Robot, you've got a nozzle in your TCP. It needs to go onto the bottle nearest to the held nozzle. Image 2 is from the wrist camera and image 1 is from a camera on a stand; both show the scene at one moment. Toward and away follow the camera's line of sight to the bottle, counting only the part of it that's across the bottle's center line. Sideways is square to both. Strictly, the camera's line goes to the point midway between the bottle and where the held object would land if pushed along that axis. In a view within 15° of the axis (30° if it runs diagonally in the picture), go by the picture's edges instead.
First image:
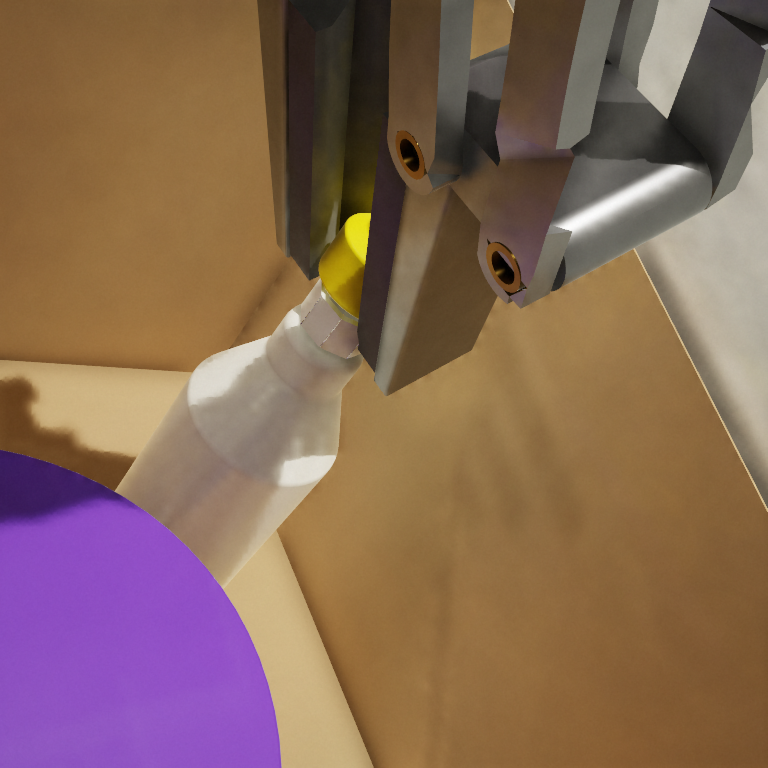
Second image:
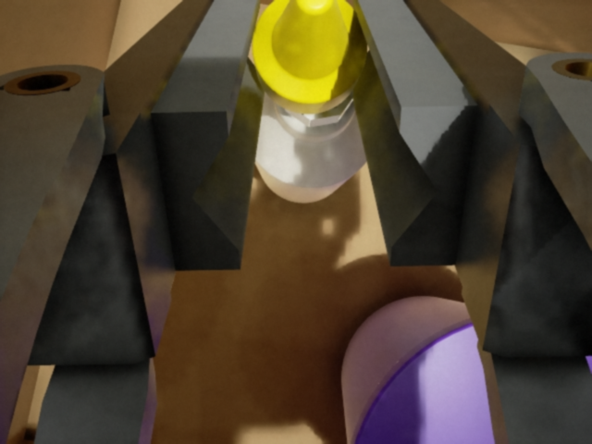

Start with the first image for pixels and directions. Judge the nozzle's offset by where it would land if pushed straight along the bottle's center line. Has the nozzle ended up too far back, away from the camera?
Yes
